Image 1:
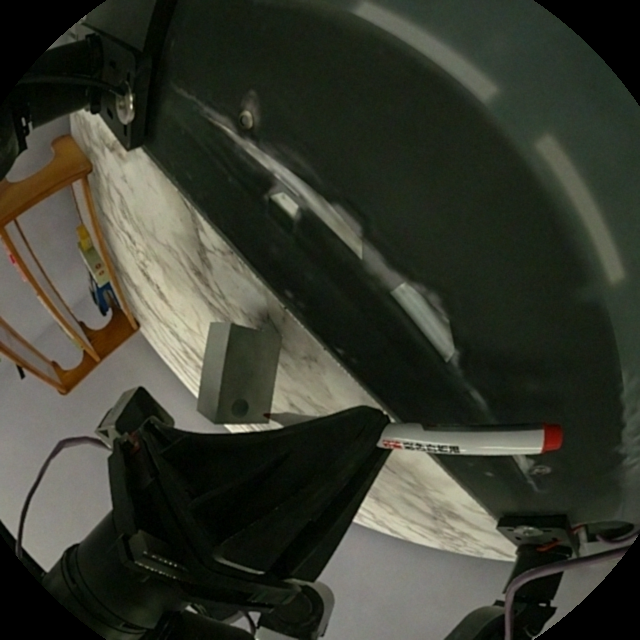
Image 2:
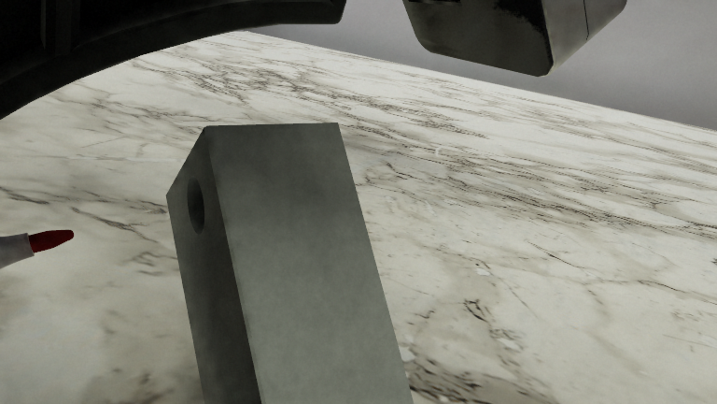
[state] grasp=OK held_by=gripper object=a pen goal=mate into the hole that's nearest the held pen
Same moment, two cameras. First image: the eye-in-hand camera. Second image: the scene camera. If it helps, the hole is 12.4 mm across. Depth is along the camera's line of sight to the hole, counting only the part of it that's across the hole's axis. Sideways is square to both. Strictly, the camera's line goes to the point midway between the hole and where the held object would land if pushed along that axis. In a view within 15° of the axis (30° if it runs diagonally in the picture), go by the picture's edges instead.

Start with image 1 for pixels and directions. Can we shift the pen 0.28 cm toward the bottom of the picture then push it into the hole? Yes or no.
No. Swing the pen's rear end 9 degrees toward the bottom of the picture and 4 degrees to the near side, pivoting on its leading end. Then make that move, and push it straight in.
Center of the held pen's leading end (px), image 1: x=263, y=414
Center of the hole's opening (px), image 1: x=240, y=408
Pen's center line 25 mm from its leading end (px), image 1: x=299, y=422
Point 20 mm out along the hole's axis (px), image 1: x=258, y=417
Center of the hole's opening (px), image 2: x=195, y=205
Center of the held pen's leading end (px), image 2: x=73, y=233
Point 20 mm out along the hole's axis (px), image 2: x=89, y=216
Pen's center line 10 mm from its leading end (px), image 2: x=11, y=249
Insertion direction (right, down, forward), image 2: [0.83, -0.11, 0.54]
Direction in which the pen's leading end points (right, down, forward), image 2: [0.85, -0.25, 0.45]
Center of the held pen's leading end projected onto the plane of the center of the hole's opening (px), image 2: x=196, y=218
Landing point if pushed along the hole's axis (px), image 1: x=242, y=404
